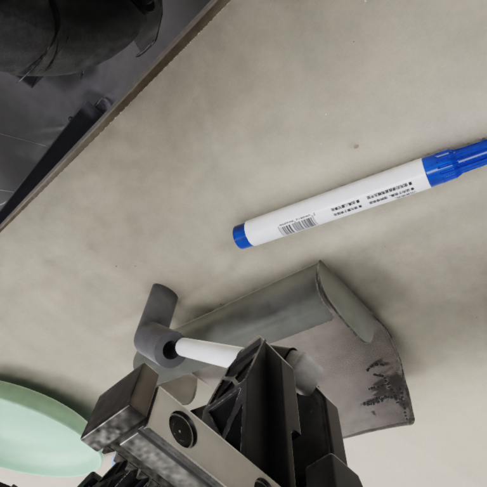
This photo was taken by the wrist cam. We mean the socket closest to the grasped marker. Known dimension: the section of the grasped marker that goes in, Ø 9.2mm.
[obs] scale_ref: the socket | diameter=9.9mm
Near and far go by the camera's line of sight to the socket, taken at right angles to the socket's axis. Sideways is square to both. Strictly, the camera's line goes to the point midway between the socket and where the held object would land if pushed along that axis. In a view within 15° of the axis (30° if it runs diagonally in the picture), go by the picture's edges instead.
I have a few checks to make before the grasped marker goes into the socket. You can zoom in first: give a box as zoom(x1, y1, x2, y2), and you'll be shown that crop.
zoom(150, 290, 250, 390)
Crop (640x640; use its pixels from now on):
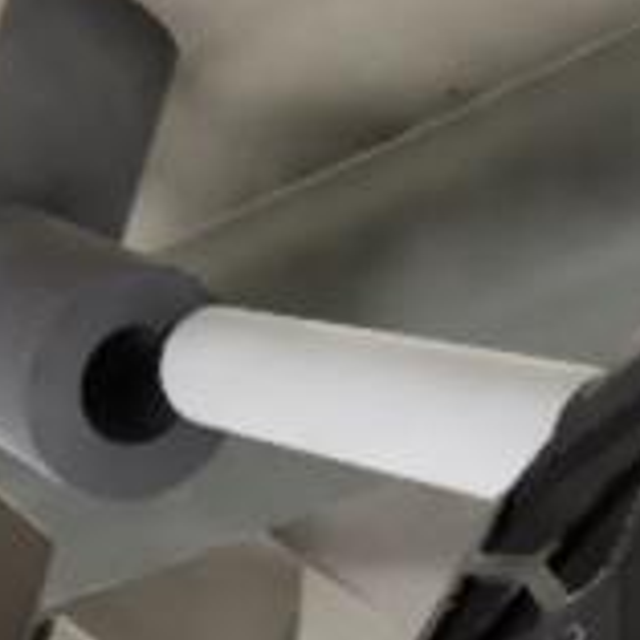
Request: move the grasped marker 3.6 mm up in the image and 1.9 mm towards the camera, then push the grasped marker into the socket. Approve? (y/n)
No. That move goes the wrong way. Tilt the grasped marker's rear end 4.8° down in the image and 5.9° away from the camera, pivoting on its leading end. Shift the grasped marker 3.6 mm down in the image and 1.9 mm towards the camera. Then guide it straight in.
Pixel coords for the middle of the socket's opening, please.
[137, 384]
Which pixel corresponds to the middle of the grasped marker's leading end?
[190, 359]
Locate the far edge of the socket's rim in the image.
[186, 408]
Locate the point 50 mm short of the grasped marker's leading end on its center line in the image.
[462, 417]
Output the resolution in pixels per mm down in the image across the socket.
12.8
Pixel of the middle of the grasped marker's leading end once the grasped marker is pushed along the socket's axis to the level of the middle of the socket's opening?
[177, 353]
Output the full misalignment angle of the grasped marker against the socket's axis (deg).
7.6°
